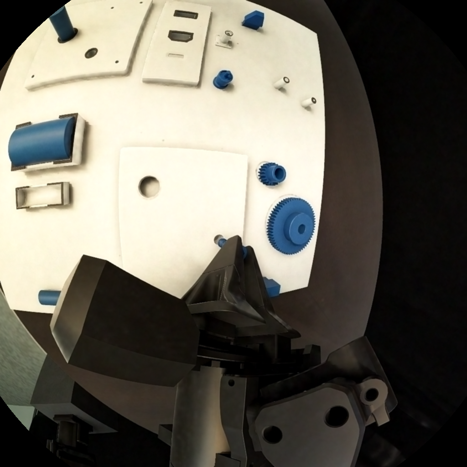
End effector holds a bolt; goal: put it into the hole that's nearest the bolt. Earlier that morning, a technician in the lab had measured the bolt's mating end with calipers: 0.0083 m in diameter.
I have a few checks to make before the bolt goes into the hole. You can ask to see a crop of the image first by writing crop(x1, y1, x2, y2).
crop(180, 180, 280, 280)
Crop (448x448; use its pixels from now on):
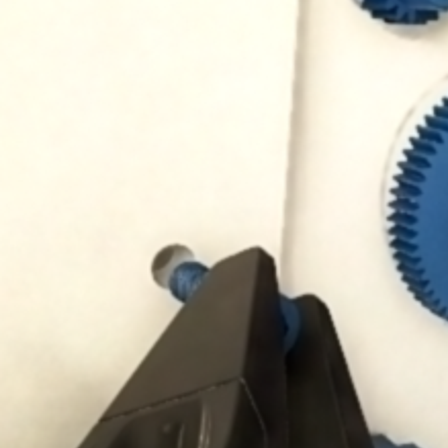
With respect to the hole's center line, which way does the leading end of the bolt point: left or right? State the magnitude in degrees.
Hard to tell from this view: somewhere between 19° left and 9° right. A closer look or another angle would help.
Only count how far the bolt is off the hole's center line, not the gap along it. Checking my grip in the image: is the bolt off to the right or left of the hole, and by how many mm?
Right, 2.2 mm
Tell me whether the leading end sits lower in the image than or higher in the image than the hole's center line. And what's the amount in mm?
2.5 mm lower
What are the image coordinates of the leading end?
(187, 280)
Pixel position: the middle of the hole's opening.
(174, 267)
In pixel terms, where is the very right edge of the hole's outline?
(196, 265)
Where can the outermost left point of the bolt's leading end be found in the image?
(168, 284)
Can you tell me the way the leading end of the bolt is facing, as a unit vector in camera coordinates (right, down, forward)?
[-0.54, -0.27, 0.80]
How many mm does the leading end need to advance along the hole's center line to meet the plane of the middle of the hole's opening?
1.1 mm
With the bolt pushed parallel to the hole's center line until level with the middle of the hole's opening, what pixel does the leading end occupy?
(185, 278)
